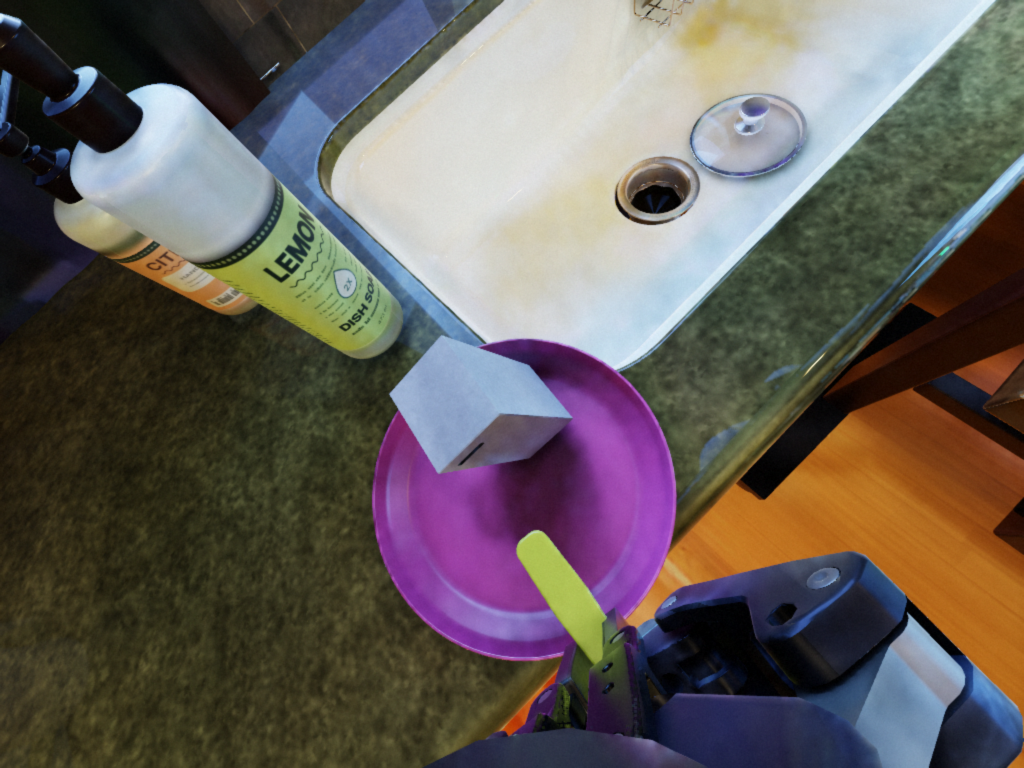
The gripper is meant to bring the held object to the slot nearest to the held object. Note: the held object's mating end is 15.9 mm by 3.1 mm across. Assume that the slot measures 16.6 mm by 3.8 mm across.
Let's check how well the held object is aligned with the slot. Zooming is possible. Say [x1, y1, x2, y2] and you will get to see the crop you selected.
[400, 420, 670, 690]
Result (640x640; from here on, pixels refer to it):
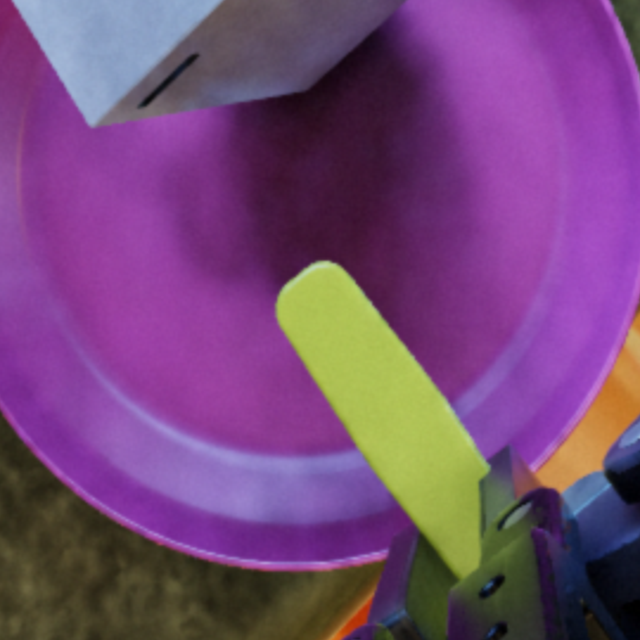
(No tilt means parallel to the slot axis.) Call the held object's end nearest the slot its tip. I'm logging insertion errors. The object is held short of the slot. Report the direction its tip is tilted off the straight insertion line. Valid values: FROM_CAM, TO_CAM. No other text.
TO_CAM
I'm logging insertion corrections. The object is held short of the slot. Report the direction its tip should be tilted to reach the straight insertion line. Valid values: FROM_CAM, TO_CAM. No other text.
FROM_CAM
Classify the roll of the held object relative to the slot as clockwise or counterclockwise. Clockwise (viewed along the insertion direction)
clockwise
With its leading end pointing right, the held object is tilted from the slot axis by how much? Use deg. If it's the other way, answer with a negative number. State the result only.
-1
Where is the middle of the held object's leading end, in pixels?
x=297, y=275
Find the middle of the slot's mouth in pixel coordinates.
x=168, y=81
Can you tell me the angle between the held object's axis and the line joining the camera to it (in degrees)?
90 degrees
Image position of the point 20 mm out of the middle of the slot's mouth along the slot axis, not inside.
x=226, y=168
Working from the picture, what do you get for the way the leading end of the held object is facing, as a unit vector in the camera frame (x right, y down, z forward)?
[-0.59, -0.74, 0.31]
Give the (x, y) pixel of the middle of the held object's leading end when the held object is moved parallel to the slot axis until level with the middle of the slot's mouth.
x=165, y=78
